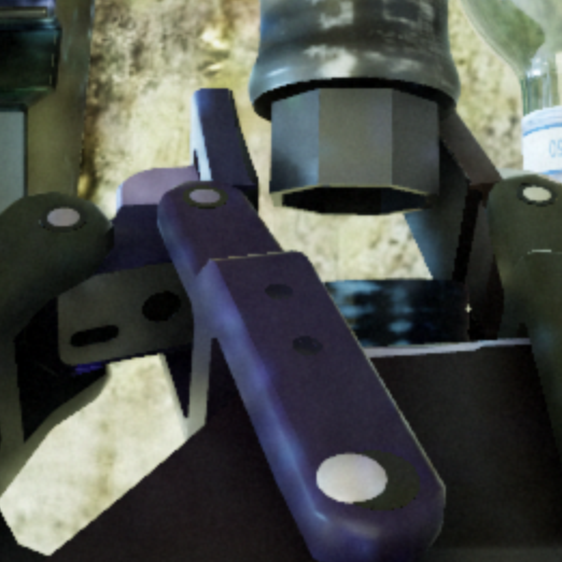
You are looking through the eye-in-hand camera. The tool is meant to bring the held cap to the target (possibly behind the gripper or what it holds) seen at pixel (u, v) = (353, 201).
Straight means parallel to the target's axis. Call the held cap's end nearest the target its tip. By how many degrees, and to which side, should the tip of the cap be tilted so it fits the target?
3.5° to the right
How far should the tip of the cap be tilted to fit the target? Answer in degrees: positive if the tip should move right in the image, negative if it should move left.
+3.5°
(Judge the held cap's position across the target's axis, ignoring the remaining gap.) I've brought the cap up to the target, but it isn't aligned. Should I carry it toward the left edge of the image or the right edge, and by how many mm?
The left edge, 0.7 mm
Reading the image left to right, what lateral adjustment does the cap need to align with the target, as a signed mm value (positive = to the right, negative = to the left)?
-0.7 mm
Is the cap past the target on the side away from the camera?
No
